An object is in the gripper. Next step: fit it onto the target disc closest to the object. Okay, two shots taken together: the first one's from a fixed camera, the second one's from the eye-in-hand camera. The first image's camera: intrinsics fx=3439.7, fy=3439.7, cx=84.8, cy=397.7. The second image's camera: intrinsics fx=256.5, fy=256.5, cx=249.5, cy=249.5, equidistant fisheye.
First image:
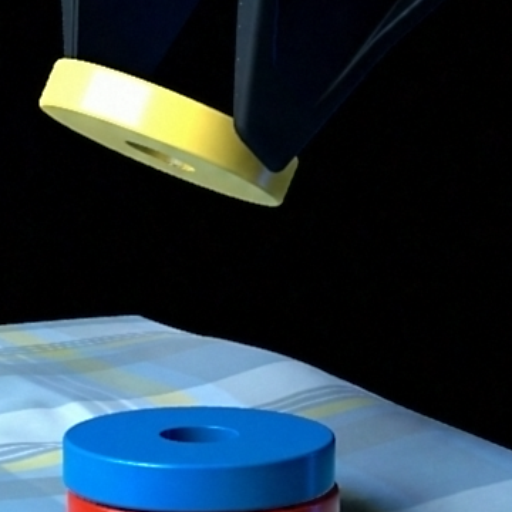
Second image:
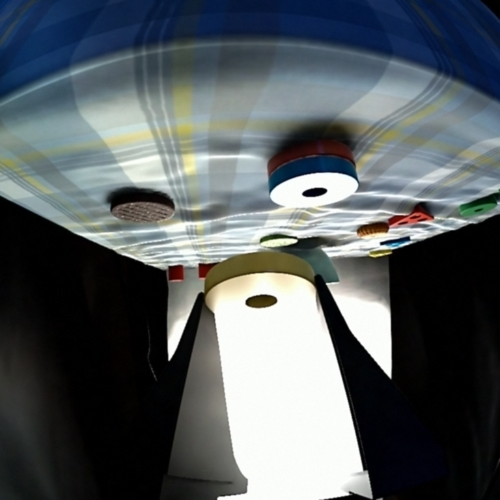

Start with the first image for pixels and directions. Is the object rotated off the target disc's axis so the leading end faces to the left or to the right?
left
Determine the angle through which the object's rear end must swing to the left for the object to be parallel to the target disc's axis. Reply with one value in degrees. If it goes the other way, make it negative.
23
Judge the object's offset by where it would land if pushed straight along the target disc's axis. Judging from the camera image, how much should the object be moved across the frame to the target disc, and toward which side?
6.6 mm toward the right
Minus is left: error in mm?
-6.6 mm
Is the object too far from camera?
Yes
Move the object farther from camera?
No
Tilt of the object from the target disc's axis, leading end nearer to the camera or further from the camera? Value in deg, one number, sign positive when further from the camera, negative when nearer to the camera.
-14
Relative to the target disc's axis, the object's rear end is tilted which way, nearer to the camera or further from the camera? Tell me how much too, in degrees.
14° further
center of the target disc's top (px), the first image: (198, 433)
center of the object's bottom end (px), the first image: (159, 156)
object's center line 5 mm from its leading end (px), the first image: (170, 129)
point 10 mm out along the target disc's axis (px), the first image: (198, 374)
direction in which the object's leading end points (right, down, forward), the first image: [-0.38, 0.92, -0.03]
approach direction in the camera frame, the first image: [0.01, 0.98, 0.21]
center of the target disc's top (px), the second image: (314, 192)
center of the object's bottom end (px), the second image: (259, 282)
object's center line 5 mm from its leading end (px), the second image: (260, 293)
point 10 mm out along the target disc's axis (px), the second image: (317, 211)
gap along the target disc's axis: 41.7 mm
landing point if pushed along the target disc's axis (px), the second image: (251, 188)
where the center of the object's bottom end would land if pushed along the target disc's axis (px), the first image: (160, 393)
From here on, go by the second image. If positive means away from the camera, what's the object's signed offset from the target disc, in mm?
-14.8 mm
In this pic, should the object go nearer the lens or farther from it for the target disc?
Farther
